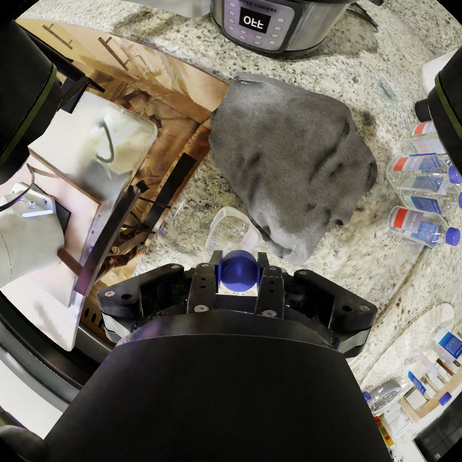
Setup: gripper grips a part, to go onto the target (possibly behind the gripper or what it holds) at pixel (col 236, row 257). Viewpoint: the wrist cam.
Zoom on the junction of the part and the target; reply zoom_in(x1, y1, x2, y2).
zoom_in(200, 230, 300, 330)
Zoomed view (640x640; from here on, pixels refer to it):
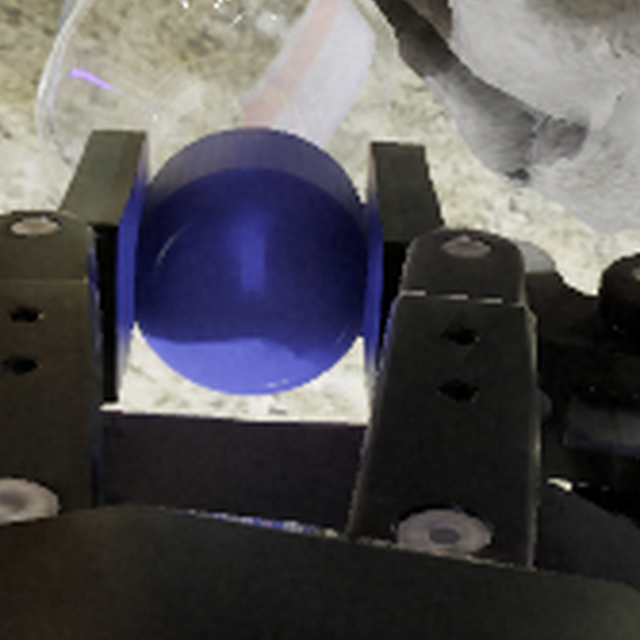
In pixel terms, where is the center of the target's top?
(235, 175)
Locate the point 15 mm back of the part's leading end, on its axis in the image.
(250, 281)
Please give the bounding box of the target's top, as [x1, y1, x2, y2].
[153, 97, 315, 250]
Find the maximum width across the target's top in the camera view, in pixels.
163
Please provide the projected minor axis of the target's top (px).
152
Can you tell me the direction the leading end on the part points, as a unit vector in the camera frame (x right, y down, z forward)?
[0.05, -0.20, 0.98]
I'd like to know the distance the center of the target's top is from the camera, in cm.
21.1 cm
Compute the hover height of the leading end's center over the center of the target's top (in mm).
30.4
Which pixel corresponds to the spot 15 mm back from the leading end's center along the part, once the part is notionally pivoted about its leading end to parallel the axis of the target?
(260, 282)
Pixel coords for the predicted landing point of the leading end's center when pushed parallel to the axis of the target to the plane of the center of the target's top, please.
(237, 165)
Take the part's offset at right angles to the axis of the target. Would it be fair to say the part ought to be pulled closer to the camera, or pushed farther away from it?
pushed
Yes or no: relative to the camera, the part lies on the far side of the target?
No
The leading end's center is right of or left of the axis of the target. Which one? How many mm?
0.6 mm right
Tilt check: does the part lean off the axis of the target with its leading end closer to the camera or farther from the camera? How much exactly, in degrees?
1° farther
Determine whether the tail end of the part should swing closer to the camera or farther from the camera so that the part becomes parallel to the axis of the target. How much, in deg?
1° farther
